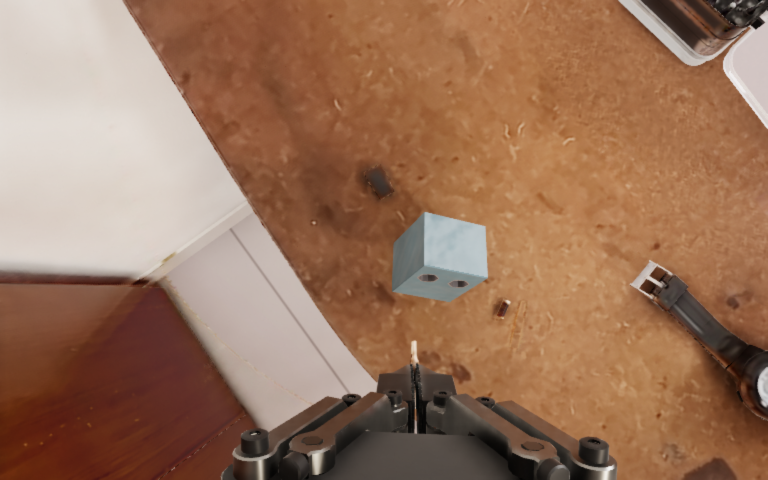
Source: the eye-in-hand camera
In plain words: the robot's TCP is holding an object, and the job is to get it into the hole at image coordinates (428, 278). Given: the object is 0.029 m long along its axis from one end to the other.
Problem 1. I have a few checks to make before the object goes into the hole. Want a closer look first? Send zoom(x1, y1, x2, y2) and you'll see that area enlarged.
zoom(330, 240, 480, 390)
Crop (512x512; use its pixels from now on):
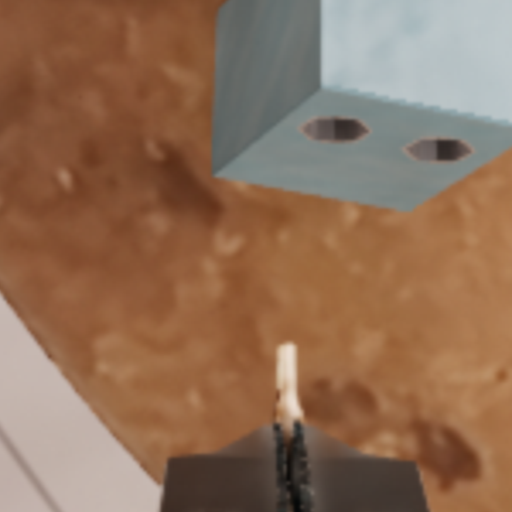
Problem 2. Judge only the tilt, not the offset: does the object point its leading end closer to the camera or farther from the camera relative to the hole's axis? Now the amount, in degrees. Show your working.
If it were straight, the object would be seen about 75° from end-on
It's seen about 76° from end-on
Its rear end leans 76 - 75 = 1° farther from the camera, so its leading end points closer to the camera
So: Closer, 1 degree
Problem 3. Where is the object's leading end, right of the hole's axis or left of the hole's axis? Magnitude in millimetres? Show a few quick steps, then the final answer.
Leading end at (287, 346), hole at (334, 130)
Gap along the axis ≈ 30.0 mm
Pushed straight in, it lands at (291, 134)
Its miss has a component of 43.5 px left
Scale that way ≈ 7.24 px/mm
Offset = 43.5 / 7.24 = 6.0 mm
So: Left, 6.0 mm
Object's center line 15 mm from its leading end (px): (286, 461)
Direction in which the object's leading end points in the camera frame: [0.03, -0.91, 0.42]
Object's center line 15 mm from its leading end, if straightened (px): (285, 460)
